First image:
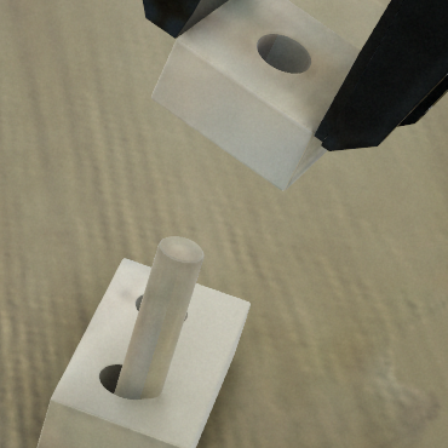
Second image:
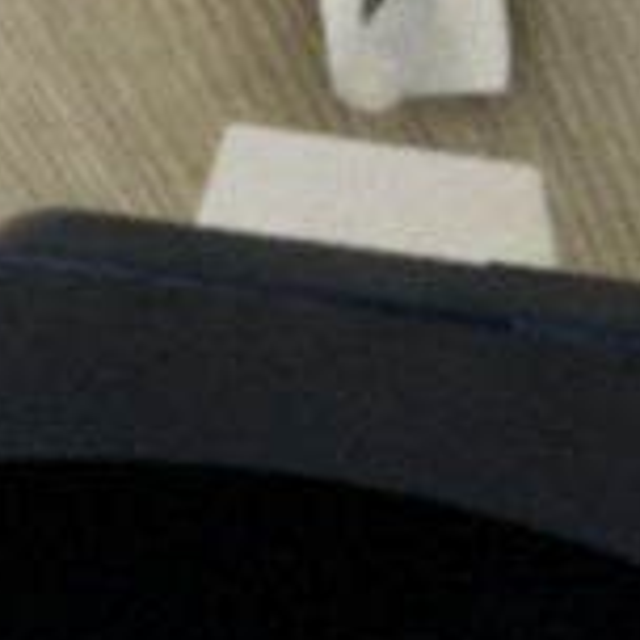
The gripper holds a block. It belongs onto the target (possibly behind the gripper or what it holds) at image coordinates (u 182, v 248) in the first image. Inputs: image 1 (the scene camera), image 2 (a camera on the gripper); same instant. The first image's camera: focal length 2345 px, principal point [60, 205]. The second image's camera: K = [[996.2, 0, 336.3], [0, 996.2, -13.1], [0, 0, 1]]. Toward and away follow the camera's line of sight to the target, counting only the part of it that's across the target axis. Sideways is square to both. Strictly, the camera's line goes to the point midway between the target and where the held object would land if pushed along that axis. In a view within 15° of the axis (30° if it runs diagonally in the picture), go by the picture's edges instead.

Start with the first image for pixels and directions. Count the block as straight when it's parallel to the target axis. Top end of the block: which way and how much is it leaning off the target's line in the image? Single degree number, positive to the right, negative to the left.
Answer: 7°
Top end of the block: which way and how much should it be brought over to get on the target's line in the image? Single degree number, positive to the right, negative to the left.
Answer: -7°
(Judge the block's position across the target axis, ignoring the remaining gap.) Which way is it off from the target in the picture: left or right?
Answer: Right
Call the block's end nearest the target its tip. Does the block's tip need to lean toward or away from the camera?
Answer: It needs to lean toward the camera.
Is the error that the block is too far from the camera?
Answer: No
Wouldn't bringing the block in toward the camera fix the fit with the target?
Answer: No
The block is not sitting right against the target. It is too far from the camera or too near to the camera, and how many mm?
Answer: Too near to the camera, by 6.2 mm.
